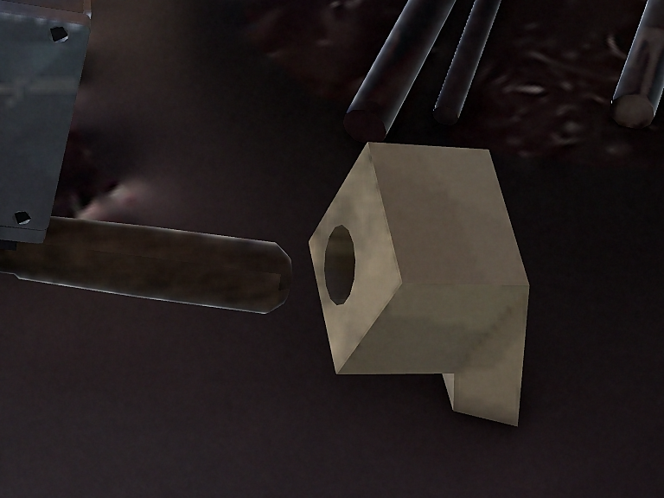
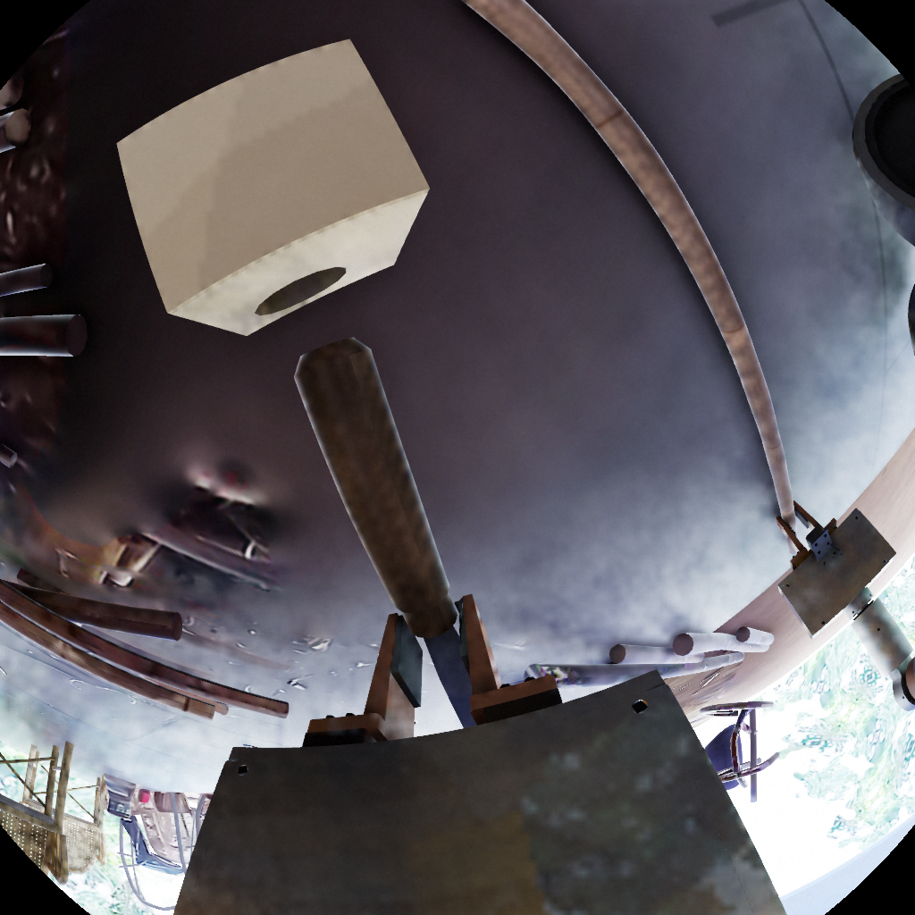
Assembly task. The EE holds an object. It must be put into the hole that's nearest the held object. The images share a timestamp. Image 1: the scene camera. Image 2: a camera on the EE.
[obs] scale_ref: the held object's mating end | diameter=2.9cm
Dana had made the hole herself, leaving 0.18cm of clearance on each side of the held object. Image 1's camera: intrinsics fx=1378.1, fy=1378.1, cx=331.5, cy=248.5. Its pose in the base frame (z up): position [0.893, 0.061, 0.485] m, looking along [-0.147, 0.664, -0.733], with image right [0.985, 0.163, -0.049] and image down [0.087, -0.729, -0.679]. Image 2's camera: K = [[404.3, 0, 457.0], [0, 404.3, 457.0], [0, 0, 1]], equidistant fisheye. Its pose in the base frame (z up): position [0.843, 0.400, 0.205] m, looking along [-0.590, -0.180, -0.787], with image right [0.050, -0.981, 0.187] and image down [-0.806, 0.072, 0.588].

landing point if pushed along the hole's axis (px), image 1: (328, 280)

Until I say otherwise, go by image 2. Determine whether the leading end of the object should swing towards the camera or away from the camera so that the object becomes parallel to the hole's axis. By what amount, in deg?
0°
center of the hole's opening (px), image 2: (301, 291)
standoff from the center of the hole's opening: 1.9 cm
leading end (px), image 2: (327, 346)
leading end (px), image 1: (284, 280)
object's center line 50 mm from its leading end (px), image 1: (163, 264)

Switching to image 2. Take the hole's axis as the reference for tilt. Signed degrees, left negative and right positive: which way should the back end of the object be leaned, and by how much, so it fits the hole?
+7°
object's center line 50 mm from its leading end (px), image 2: (373, 477)

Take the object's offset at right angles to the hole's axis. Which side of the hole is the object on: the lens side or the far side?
the far side

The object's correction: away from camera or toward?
Toward the camera.
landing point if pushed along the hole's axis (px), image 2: (304, 298)
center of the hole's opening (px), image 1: (339, 265)
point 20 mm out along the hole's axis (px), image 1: (292, 263)

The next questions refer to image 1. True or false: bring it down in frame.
False
